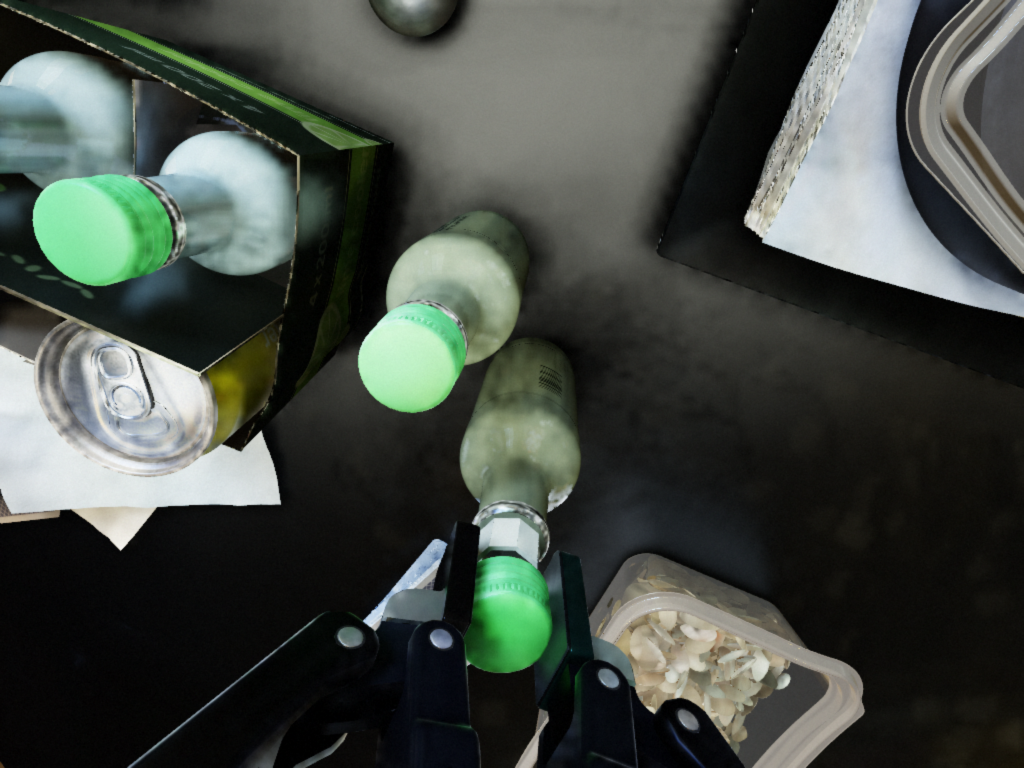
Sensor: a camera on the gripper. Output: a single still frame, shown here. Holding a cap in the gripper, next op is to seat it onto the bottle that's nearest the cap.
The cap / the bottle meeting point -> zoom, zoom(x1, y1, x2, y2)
zoom(400, 510, 580, 690)
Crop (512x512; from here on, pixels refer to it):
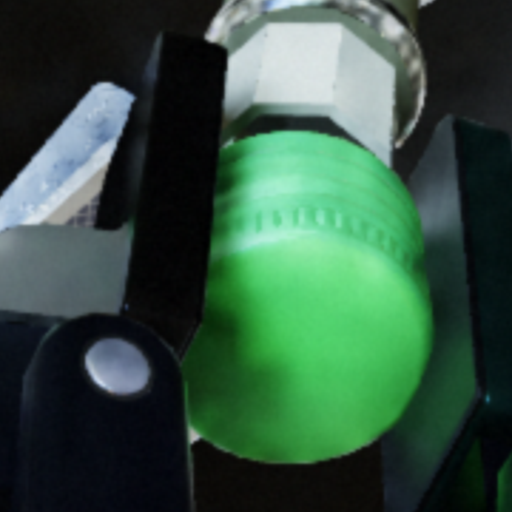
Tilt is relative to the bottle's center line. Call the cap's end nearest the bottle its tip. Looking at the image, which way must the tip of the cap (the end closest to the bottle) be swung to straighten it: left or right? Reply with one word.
right
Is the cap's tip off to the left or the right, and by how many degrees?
The left, 7°
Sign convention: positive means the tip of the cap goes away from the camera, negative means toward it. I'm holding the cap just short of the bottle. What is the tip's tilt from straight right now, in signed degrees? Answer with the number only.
5
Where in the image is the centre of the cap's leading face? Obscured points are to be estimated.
(288, 236)
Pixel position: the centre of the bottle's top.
(296, 181)
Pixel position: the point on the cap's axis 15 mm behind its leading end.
(294, 340)
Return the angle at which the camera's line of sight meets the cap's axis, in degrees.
36°
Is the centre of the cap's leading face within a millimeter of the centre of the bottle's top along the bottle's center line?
no
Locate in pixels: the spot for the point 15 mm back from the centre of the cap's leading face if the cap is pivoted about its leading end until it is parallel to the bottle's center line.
(273, 350)
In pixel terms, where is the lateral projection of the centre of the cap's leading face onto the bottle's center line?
(289, 237)
